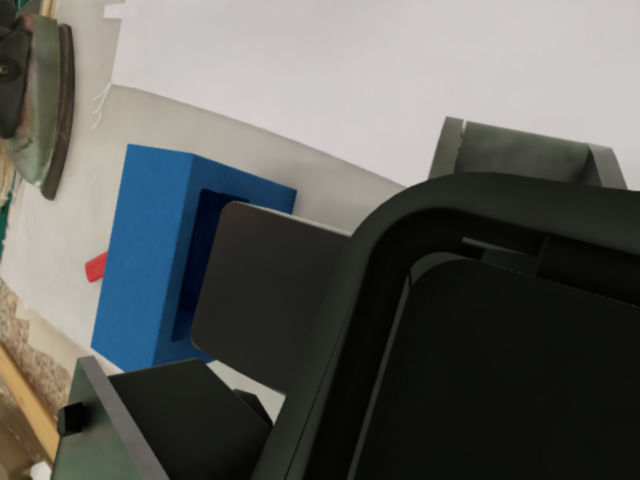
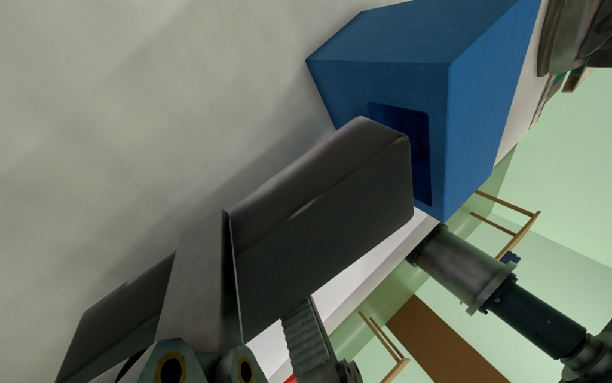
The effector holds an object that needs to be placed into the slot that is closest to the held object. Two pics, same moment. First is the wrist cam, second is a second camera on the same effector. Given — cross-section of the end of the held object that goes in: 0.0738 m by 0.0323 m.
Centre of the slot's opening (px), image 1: [213, 265]
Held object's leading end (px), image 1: [225, 269]
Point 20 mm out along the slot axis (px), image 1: [241, 276]
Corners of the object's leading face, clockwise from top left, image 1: [221, 203], [258, 210], [227, 323], [186, 338]
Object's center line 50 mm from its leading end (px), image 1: [310, 304]
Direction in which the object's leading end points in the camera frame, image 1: [-0.89, -0.29, 0.34]
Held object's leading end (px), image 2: [392, 169]
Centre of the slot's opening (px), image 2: [402, 159]
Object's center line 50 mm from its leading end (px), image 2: [325, 218]
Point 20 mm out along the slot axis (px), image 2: [379, 182]
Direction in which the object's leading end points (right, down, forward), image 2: [0.81, -0.58, 0.04]
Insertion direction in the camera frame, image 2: [0.73, -0.68, 0.08]
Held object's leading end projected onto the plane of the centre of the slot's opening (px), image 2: [402, 160]
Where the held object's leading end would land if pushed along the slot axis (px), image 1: [213, 265]
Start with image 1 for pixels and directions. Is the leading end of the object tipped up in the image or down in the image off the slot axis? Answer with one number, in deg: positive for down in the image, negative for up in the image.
-1
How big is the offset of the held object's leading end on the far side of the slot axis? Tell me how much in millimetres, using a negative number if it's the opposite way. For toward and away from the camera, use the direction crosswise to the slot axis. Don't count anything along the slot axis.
0
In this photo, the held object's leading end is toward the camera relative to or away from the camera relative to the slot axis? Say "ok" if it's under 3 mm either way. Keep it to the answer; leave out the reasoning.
ok
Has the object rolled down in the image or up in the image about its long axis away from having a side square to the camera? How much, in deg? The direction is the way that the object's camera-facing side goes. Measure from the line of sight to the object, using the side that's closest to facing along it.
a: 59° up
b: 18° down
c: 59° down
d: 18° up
b
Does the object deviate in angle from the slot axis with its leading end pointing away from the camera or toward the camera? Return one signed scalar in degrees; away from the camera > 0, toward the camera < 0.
-8
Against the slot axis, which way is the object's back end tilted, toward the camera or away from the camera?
Away
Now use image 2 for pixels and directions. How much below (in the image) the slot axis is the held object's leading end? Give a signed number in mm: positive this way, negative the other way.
0
